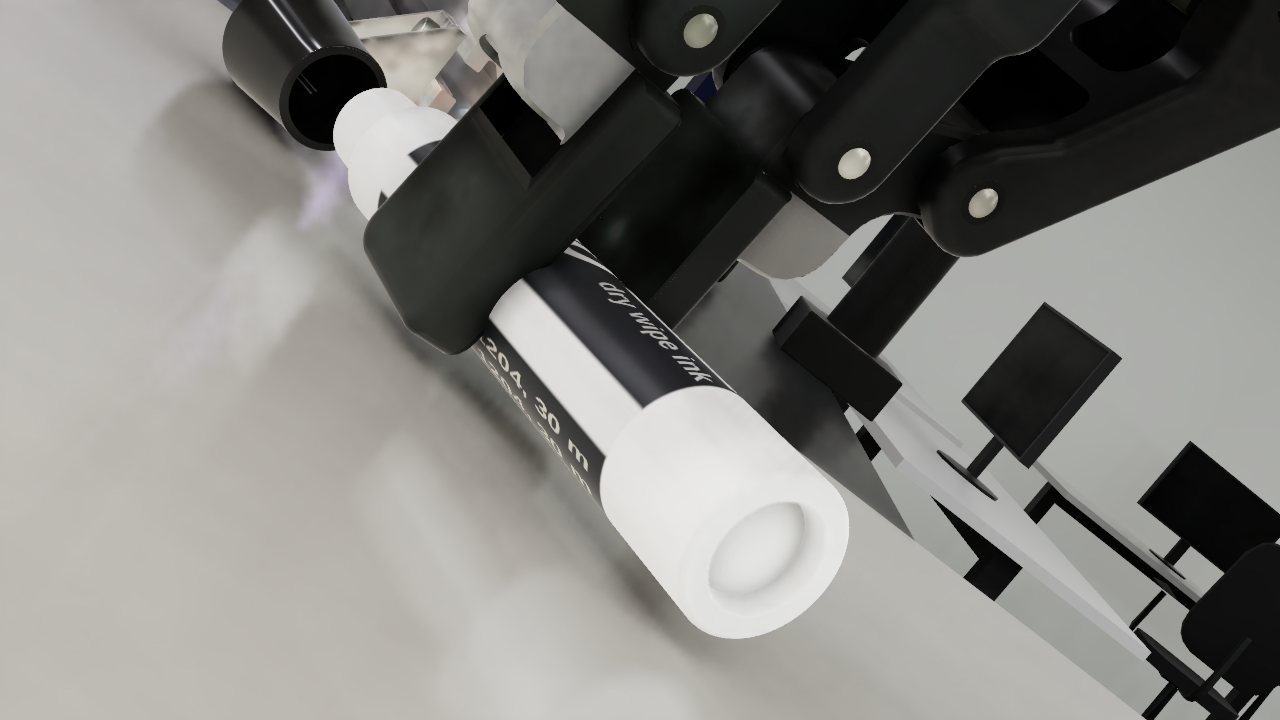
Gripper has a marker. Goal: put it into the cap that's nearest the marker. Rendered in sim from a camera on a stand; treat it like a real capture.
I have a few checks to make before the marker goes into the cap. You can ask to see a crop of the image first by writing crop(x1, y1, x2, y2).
crop(240, 0, 480, 240)
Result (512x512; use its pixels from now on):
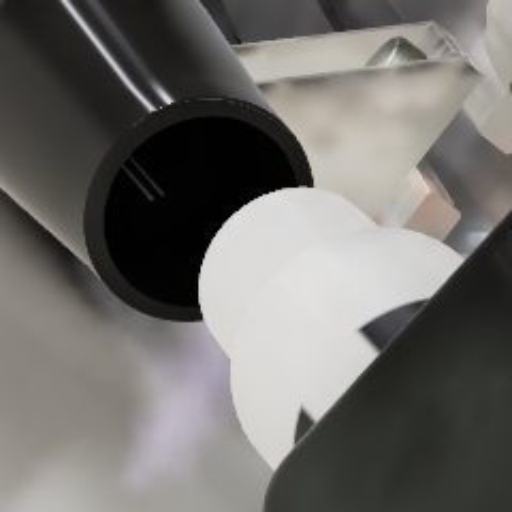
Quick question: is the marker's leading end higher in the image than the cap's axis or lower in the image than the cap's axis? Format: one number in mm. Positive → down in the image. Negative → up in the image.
-1
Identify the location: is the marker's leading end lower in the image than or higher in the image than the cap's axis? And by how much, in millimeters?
1 mm higher
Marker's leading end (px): (290, 277)
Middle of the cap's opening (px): (201, 212)
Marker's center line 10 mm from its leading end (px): (348, 341)
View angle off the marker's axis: 31 degrees
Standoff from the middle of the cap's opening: 14 mm
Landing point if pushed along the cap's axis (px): (213, 191)
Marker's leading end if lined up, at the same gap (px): (278, 300)
